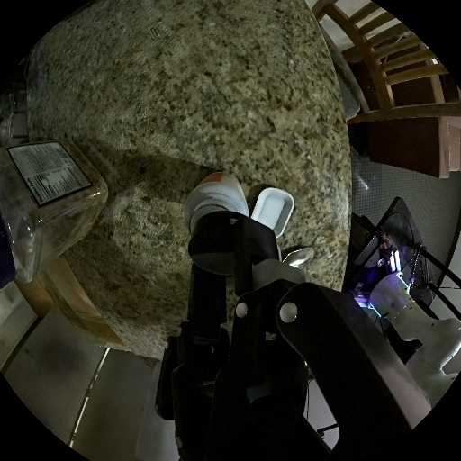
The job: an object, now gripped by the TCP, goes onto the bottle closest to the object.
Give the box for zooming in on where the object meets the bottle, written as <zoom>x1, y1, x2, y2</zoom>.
<zoom>160, 170, 300, 310</zoom>
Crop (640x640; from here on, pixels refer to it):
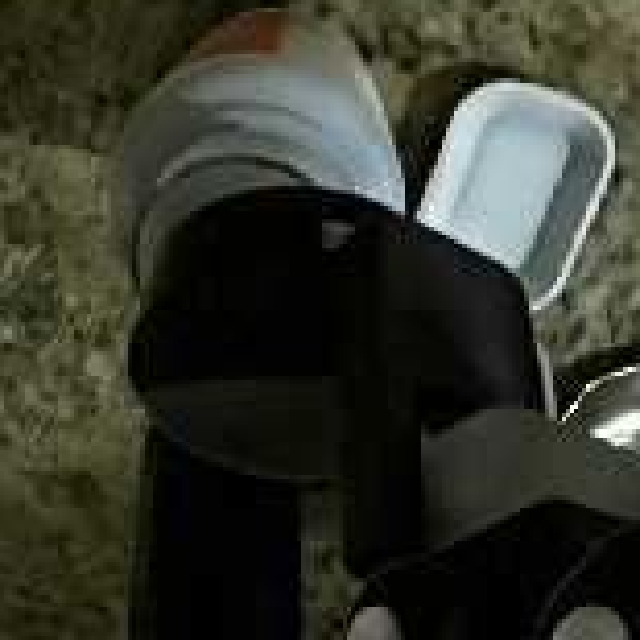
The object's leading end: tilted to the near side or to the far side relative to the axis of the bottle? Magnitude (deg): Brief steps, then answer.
If it were straight, the object would be seen about 26° from end-on
It's seen about 47° from end-on
Its tail end leans 47 - 26 = 21° to the far side, so its leading end points to the near side
Answer: near side, 21°
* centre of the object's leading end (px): [302, 305]
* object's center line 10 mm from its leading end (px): [297, 367]
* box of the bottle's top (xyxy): [130, 155, 352, 360]
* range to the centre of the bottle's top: 11.9 cm
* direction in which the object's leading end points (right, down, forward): [0.05, -0.71, 0.71]
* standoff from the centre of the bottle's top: 11.9 mm
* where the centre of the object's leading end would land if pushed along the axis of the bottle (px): [304, 269]
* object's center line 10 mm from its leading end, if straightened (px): [301, 343]
